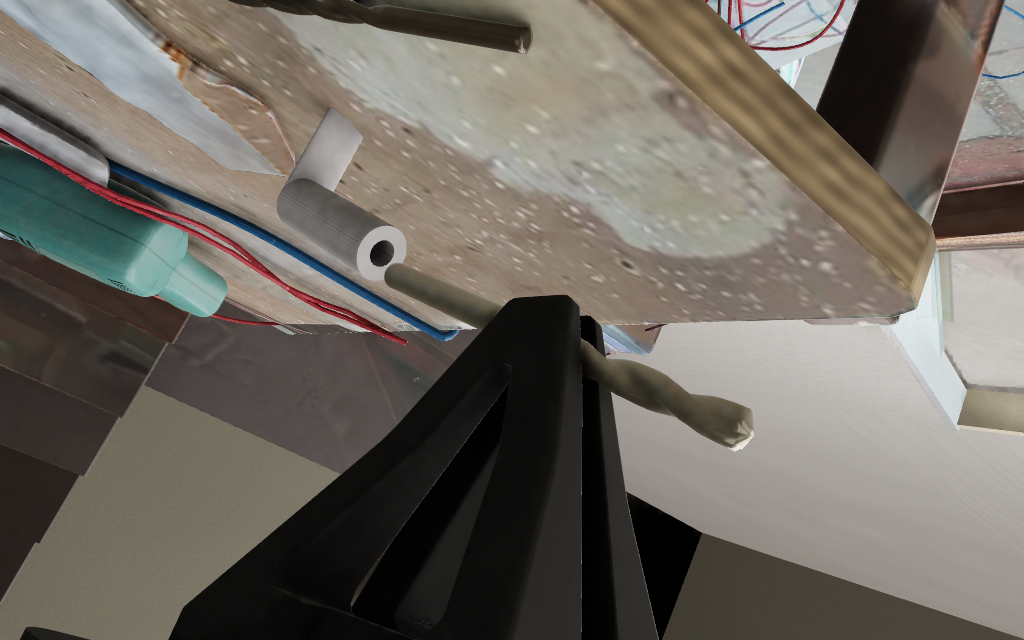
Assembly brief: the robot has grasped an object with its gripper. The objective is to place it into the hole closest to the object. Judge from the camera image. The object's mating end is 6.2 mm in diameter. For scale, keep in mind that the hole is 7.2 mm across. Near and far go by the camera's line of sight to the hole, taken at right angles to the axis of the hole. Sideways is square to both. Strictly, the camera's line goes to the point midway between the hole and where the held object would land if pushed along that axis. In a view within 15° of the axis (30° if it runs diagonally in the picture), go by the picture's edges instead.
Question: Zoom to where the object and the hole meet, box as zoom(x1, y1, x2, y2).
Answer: zoom(260, 140, 500, 380)
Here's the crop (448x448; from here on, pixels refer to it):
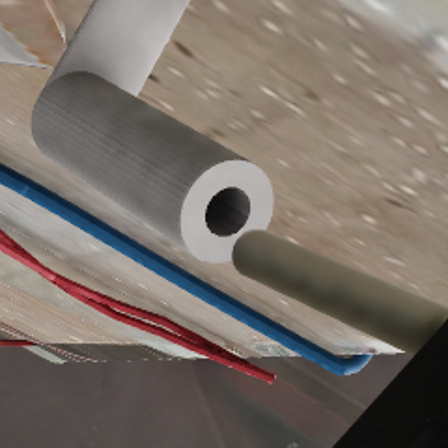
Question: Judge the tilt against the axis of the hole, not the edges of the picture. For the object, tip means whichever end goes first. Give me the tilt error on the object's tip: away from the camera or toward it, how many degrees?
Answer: Away from the camera, 10°
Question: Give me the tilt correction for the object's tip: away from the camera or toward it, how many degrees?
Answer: Toward the camera, 10°
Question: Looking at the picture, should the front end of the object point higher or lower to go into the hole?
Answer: higher
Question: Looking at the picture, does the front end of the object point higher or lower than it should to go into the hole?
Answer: lower
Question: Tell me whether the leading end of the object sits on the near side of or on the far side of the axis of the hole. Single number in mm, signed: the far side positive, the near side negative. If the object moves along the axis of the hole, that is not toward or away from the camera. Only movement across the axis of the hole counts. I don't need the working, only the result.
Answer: -8.6
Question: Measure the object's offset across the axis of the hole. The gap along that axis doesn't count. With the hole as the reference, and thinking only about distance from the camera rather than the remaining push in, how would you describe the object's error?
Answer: Closer to the camera than the target
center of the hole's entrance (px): (228, 212)
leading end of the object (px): (254, 253)
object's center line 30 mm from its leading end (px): (386, 312)
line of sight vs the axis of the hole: 39°
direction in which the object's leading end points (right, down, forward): [-0.59, -0.26, 0.77]
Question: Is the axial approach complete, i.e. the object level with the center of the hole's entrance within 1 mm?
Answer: no
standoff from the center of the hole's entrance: 19.2 mm
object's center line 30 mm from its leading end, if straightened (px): (404, 349)
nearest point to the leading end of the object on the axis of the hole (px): (309, 262)
